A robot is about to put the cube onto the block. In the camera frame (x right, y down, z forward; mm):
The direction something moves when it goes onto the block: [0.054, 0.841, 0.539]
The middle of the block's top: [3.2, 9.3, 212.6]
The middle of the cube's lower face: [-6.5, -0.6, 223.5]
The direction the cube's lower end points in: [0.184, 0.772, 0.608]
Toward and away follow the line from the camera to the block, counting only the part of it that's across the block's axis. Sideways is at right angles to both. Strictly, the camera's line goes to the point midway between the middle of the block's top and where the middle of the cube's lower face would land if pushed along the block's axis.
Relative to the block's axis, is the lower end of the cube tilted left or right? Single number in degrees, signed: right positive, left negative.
8
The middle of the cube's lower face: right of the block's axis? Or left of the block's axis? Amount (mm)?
left, 8.9 mm
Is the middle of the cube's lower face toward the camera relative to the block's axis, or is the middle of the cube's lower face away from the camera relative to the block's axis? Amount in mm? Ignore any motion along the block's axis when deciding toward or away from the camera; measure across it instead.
away, 14.9 mm
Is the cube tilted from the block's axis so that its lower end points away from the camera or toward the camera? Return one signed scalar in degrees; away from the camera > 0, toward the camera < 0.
5
